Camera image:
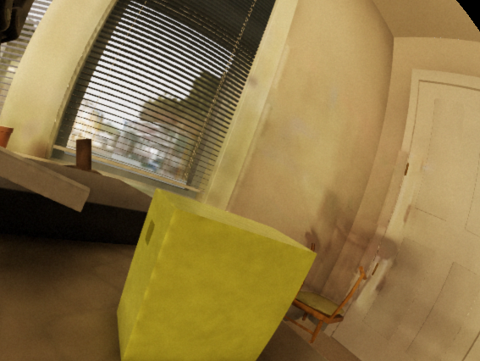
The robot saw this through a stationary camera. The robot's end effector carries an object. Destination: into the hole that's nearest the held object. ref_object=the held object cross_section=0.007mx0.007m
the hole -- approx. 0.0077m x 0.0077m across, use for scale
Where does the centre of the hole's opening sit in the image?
(149, 232)
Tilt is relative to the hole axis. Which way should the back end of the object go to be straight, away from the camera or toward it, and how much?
Away from the camera, 9 degrees.
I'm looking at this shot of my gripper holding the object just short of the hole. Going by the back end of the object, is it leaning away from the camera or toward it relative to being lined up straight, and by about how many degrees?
Toward the camera, 9°
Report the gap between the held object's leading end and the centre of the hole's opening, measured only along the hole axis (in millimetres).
23
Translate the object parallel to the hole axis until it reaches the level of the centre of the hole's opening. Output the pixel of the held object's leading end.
(153, 219)
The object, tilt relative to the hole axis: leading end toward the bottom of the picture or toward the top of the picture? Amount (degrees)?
8 deg down
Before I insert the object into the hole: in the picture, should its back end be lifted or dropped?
Dropped
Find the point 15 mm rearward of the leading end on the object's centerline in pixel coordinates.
(42, 180)
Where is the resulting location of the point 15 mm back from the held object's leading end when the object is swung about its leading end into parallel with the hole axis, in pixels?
(41, 187)
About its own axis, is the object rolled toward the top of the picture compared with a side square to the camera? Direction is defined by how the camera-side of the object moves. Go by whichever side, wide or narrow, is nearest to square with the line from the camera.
No
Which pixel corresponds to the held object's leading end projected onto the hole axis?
(81, 213)
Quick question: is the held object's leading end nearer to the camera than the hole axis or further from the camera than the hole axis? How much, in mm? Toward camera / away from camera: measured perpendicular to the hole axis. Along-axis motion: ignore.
1 mm nearer
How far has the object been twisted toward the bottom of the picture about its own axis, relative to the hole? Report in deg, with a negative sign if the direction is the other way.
2
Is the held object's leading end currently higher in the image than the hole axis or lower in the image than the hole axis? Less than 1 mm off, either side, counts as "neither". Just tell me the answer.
Higher
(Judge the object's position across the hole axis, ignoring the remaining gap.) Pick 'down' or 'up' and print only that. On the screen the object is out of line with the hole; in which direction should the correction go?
down
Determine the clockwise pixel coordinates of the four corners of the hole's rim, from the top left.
(151, 218), (155, 225), (147, 247), (144, 238)
